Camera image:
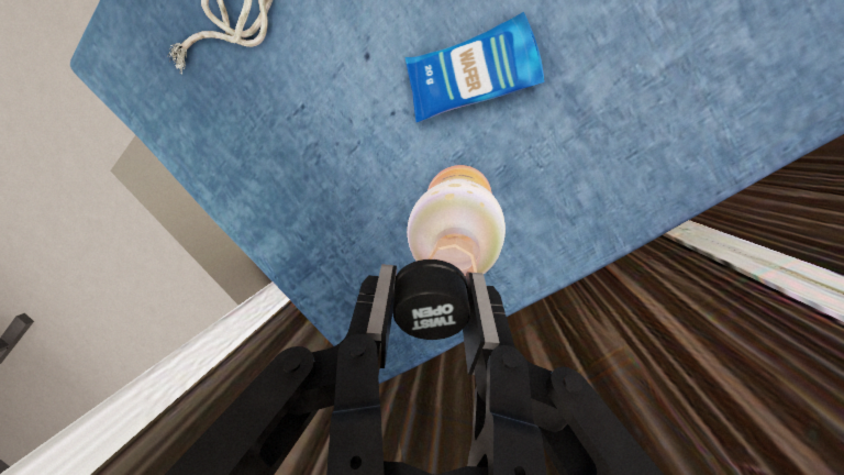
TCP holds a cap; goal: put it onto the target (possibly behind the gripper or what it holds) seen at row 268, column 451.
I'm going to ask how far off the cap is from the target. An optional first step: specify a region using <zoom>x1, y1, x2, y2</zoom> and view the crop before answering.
<zoom>370, 190, 510, 330</zoom>
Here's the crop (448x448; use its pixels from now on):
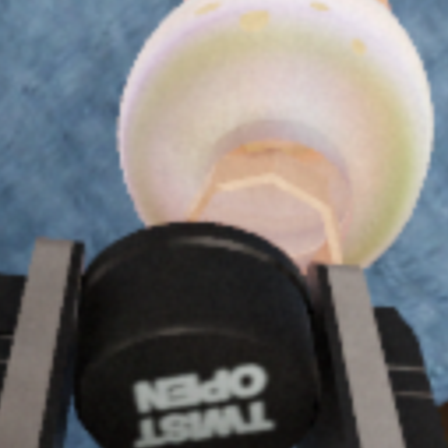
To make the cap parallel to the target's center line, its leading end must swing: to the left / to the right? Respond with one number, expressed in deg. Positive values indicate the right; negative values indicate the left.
10
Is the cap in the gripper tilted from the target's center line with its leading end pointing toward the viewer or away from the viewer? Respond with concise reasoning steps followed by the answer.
Leading end at (192, 310)
10 mm back along its center line: (193, 366)
If it were straight, that would be at (182, 347)
The difference has a component of 19.1 px away from the viewer
At about 6.7 px/mm, that's 19.1 / 6.7 = 2.9 mm
Its back end leans asin(2.9 / 10) = 17° that way, so its leading end points toward the viewer
So: Toward
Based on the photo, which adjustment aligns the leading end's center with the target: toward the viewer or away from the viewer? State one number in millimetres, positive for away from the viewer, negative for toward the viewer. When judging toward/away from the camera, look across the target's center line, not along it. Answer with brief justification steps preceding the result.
Leading end at (192, 310), target at (259, 251)
Gap along the axis ≈ 25.2 mm
Pushed straight on, it lands at (212, 237)
Its miss has a component of 3.4 px toward the viewer
Scale that way ≈ 5.53 px/mm
Offset = 3.4 / 5.53 = 0.6 mm
So: 0.6
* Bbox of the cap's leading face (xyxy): [75, 220, 311, 386]
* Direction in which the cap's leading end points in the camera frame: [0.02, -0.60, 0.80]
